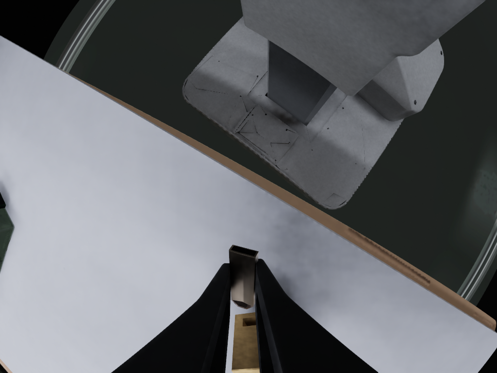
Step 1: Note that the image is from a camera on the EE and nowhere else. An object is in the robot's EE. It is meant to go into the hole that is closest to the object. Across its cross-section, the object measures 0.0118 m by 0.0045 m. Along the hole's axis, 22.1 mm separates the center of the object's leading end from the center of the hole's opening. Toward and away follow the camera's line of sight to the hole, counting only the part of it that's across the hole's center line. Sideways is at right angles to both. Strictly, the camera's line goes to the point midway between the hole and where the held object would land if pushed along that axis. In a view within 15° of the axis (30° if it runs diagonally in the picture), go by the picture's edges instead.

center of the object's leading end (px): (243, 304)
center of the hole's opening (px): (253, 321)
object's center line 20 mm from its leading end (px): (243, 279)
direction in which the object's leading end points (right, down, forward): [-0.01, 0.90, 0.44]
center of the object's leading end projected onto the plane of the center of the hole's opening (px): (254, 326)
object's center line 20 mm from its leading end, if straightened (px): (231, 280)

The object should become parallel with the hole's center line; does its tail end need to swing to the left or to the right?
left

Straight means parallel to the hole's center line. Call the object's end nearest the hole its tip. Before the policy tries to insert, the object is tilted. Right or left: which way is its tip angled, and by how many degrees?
Left, 15 degrees

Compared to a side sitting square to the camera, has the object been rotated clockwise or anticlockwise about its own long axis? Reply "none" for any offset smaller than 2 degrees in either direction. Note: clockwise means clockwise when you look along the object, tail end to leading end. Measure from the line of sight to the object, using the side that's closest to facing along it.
clockwise

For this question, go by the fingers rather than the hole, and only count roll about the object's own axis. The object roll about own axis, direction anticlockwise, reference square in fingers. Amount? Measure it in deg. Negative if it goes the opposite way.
-22

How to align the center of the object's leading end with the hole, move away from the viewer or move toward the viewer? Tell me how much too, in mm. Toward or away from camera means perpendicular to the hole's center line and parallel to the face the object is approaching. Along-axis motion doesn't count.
3.4 mm away

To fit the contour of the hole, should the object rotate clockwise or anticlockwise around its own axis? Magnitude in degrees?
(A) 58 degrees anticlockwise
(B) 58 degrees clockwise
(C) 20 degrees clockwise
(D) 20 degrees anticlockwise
D

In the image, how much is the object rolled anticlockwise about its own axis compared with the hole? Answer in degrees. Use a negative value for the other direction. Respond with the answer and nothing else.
-20
